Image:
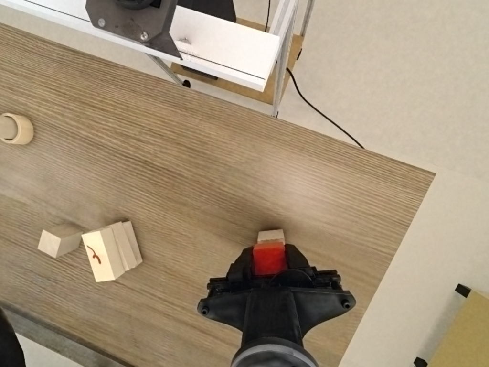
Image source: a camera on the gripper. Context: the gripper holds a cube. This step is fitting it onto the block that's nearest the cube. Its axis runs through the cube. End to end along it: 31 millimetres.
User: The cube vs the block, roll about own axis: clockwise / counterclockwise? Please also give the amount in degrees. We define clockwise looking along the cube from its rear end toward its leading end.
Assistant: clockwise, 1°
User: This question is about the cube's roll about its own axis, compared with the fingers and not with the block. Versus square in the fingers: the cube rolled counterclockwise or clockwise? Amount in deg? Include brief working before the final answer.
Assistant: Across its leading end, its midline runs from [256, 257] to [284, 255]
Square in the fingers, that would run from [256, 257] to [284, 255]
So it's rolled about 0°
So: 0°
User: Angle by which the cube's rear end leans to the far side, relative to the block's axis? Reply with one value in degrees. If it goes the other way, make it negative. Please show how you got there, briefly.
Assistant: If it were straight, the cube would be seen about 27° from end-on
It's seen about 13° from end-on
Its rear end leans 27 - 13 = 14° to the near side, so its leading end points to the far side
So: -14
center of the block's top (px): [272, 251]
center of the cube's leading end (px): [270, 256]
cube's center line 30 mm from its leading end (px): [270, 264]
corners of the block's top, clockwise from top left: [257, 240], [284, 238], [287, 262], [260, 264]
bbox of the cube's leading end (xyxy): [255, 241, 286, 271]
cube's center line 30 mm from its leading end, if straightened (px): [271, 273]
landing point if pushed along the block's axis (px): [270, 251]
